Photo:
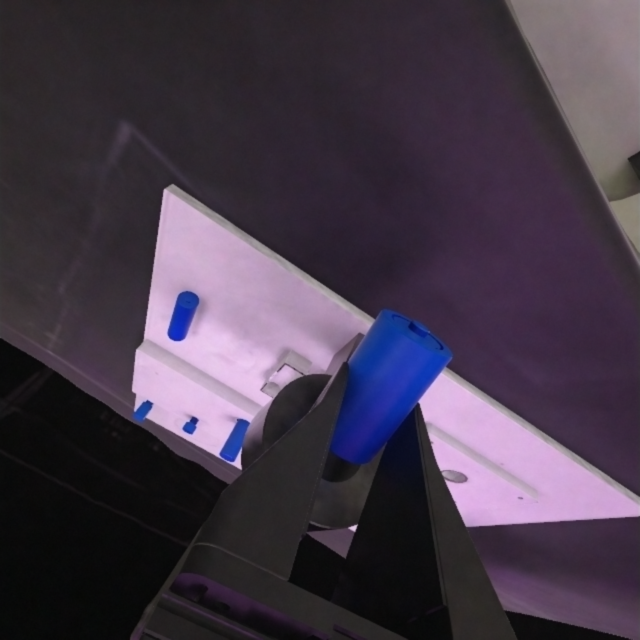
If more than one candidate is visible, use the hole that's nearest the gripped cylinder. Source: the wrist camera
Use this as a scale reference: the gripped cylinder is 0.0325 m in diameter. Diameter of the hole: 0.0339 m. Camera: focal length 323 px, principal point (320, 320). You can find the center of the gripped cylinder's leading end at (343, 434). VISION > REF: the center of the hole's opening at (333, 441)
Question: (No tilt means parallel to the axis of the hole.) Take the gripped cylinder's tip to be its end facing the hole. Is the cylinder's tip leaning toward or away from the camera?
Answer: It's leaning toward the camera.

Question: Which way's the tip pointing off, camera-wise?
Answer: Toward the camera.

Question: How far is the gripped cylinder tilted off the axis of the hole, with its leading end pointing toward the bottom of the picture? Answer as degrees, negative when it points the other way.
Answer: 23

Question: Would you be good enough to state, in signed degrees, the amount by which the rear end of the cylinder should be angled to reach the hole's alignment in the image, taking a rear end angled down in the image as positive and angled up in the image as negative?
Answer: +23°

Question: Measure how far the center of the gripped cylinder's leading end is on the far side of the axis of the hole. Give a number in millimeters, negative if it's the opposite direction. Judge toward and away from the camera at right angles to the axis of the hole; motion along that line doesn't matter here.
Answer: 1.6

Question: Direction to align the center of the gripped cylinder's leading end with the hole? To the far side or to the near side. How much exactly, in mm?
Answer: 1.6 mm to the near side

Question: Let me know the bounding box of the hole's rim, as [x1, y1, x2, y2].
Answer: [300, 405, 363, 482]

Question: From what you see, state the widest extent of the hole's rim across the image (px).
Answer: 78

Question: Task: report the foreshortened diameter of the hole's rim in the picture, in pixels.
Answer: 62

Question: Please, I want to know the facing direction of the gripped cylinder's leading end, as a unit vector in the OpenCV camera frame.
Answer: [-0.48, 0.82, 0.31]

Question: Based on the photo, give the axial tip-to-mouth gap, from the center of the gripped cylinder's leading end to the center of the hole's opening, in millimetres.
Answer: 7.5

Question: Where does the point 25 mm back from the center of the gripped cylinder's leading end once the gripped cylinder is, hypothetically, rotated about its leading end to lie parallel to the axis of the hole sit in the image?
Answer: (375, 418)

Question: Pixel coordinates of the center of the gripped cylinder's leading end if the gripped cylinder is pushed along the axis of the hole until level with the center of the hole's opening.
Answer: (335, 438)
